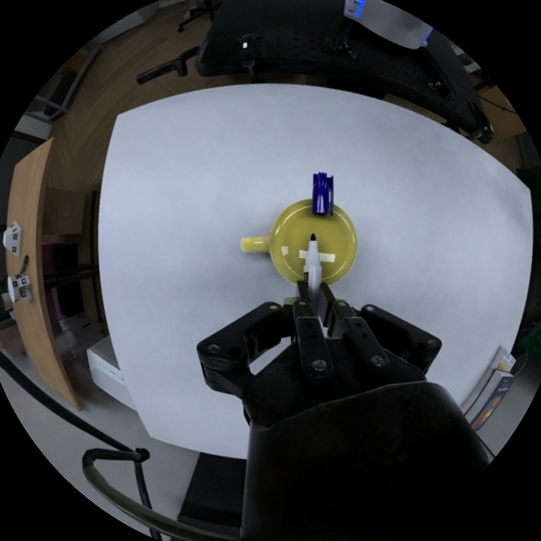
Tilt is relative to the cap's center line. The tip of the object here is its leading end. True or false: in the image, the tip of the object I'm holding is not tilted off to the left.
False

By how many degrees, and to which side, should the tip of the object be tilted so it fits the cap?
3° to the right

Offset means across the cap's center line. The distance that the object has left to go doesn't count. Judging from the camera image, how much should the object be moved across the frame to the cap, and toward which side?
5.1 mm toward the right

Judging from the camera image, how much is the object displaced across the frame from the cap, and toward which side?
5.1 mm toward the left

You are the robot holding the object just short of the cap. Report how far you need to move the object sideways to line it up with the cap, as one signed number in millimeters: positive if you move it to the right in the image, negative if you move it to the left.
+5.1 mm
